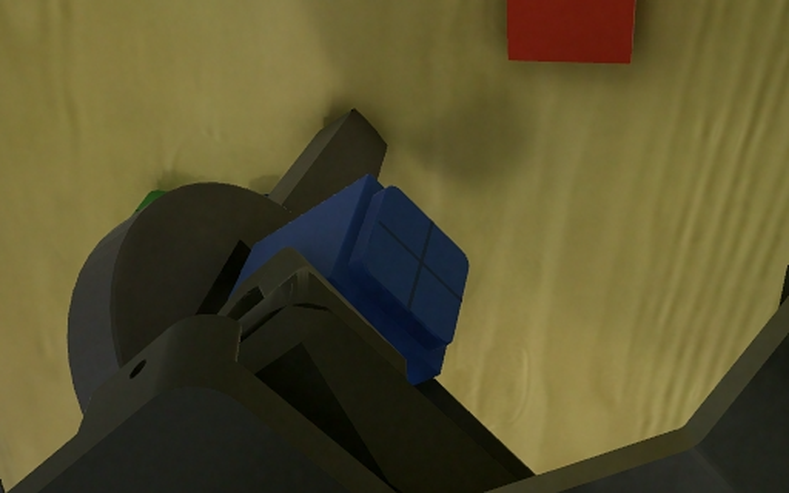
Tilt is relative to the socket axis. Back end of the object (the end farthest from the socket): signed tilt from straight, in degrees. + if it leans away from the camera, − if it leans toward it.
-2°

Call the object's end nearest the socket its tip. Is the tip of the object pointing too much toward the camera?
No

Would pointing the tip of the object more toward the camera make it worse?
No

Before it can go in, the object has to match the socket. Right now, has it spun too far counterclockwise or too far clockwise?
counterclockwise
